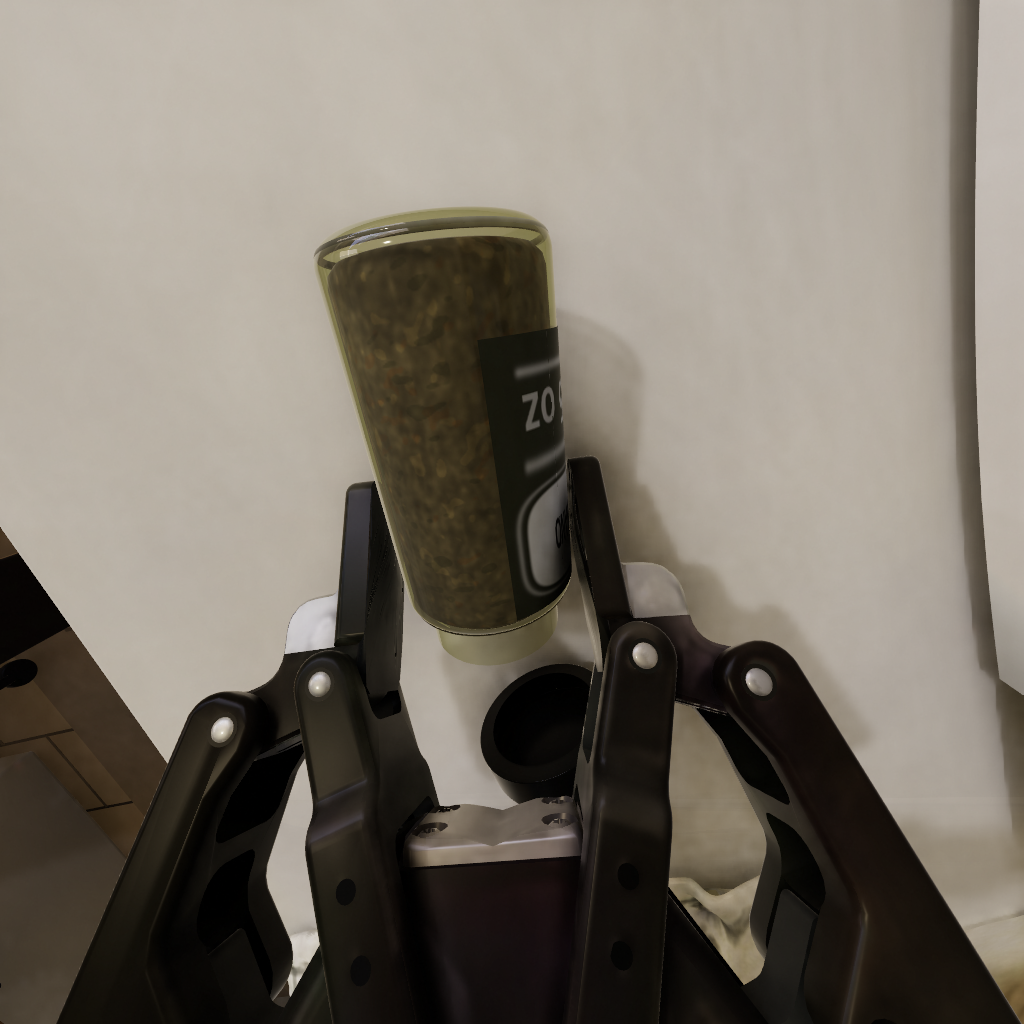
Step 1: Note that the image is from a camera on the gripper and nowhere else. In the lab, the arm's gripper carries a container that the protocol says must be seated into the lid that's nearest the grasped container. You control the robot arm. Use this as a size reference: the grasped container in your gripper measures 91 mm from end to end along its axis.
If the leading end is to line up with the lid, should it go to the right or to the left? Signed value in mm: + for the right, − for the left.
-0.4
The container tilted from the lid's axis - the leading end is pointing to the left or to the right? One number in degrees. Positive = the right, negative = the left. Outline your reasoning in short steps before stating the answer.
Leading end at (497, 617)
50 mm back along its center line: (468, 449)
If it were straight, that would be at (418, 456)
The difference has a component of 45.6 px to the right
At about 4.17 px/mm, that's 45.6 / 4.17 = 10.9 mm
Its tail end leans asin(10.9 / 50) = 13° that way, so its leading end points to the left
So: -13
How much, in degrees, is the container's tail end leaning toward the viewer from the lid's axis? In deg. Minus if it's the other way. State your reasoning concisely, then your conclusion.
If it were straight, the container would be seen about 61° from end-on
It's seen about 49° from end-on
Its tail end leans 61 - 49 = 12° toward the viewer, so its leading end points away from the viewer
So: 12
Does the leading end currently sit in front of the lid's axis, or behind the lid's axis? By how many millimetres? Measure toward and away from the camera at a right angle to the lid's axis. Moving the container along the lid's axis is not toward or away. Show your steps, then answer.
Leading end at (497, 617), lid at (543, 714)
Gap along the axis ≈ 40.5 mm
Pushed straight in, it lands at (547, 720)
Its miss has a component of 8.3 px toward the viewer
Scale that way ≈ 2.39 px/mm
Offset = 8.3 / 2.39 = 3.5 mm
So: in front, 3.5 mm
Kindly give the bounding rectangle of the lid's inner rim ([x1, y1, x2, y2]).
[493, 672, 595, 765]
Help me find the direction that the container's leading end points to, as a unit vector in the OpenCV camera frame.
[0.12, 0.89, 0.44]
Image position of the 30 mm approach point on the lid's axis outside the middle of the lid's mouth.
(507, 641)
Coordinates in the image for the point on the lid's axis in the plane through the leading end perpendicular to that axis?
(493, 612)
